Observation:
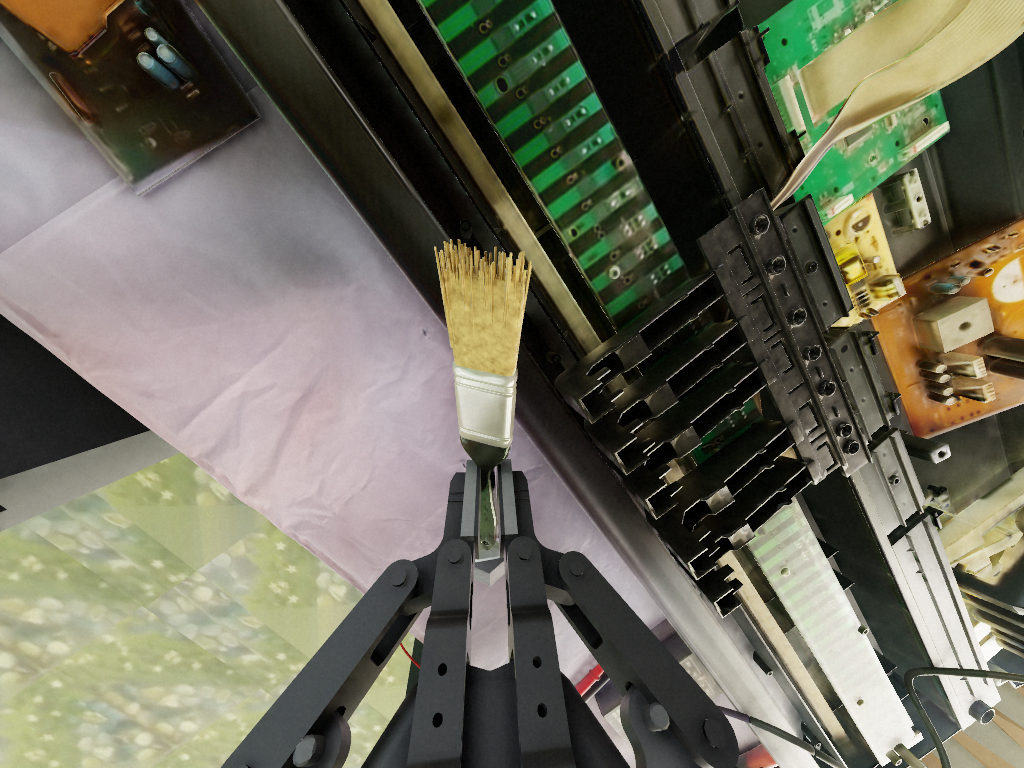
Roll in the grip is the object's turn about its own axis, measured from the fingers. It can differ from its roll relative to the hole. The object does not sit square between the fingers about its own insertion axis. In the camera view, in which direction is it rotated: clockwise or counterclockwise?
Clockwise
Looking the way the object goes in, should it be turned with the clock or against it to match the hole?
Against it
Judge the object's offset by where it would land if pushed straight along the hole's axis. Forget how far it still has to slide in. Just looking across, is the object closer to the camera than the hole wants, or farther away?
farther away
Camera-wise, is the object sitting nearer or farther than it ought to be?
farther
